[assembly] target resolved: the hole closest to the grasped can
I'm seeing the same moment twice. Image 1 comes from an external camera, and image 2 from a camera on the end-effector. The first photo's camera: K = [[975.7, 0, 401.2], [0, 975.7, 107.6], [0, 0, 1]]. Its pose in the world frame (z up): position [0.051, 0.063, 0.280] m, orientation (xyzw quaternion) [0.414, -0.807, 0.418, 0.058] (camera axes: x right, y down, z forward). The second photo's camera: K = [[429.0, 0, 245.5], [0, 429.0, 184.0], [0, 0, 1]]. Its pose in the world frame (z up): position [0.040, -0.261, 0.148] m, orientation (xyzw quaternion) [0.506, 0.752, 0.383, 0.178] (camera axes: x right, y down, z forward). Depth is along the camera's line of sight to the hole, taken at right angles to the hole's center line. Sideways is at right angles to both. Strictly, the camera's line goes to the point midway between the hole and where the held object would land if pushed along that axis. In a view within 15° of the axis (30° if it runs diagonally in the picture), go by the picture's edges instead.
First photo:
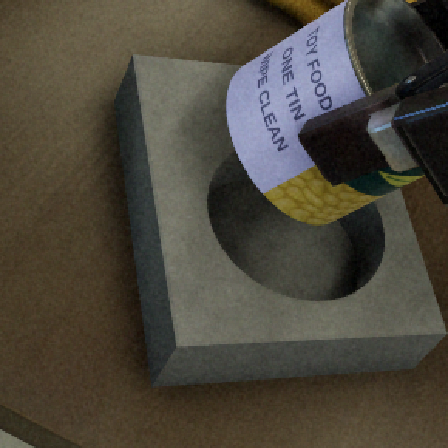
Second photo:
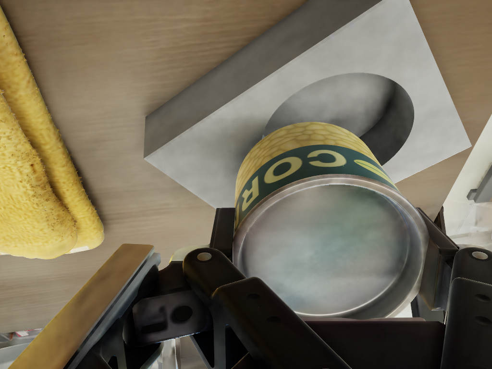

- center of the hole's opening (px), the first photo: (299, 216)
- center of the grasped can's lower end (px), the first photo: (291, 142)
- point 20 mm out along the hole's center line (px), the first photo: (320, 184)
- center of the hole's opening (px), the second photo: (337, 137)
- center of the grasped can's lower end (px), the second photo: (307, 190)
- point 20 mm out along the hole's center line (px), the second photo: (349, 170)
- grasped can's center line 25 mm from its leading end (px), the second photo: (315, 219)
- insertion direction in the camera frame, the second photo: [-0.12, -0.76, 0.64]
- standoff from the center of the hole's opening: 15 mm
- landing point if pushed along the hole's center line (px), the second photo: (300, 165)
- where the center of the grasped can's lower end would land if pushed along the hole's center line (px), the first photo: (276, 167)

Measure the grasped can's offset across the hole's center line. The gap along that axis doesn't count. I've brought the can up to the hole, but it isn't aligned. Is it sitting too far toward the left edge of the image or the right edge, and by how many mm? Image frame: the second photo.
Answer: The left edge, 19 mm

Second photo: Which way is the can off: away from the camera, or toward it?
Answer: away

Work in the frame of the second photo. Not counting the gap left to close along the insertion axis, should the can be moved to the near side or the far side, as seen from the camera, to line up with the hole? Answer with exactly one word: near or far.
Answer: near

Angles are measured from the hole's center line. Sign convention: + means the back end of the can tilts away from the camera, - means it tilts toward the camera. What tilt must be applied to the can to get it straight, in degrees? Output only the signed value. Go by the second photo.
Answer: +25
